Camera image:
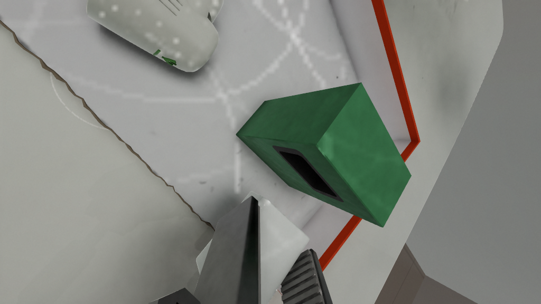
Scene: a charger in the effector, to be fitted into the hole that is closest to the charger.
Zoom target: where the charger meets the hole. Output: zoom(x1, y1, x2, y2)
zoom(220, 90, 390, 260)
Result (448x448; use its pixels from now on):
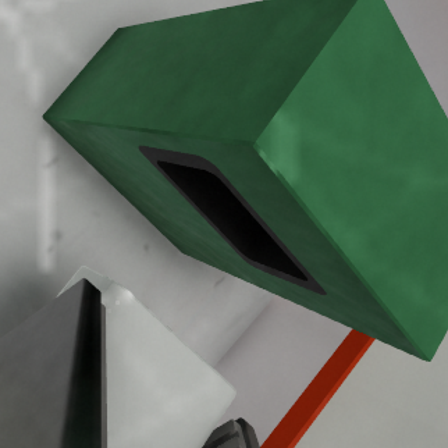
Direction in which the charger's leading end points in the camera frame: [0.61, -0.74, 0.29]

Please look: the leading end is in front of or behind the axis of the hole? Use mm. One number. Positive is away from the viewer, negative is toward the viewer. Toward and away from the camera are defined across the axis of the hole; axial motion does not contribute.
1.6

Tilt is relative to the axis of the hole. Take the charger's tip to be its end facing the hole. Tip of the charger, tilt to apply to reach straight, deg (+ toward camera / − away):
3°

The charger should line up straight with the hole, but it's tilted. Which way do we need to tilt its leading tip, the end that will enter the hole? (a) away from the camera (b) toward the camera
b
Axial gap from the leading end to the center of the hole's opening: 29.5 mm
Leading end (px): (160, 326)
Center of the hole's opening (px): (232, 221)
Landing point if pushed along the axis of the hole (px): (232, 223)

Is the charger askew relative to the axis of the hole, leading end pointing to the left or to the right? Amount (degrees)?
Right, 1 degree
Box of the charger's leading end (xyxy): [79, 261, 243, 394]

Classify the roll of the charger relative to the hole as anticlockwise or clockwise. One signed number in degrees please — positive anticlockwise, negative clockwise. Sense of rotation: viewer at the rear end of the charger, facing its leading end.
6
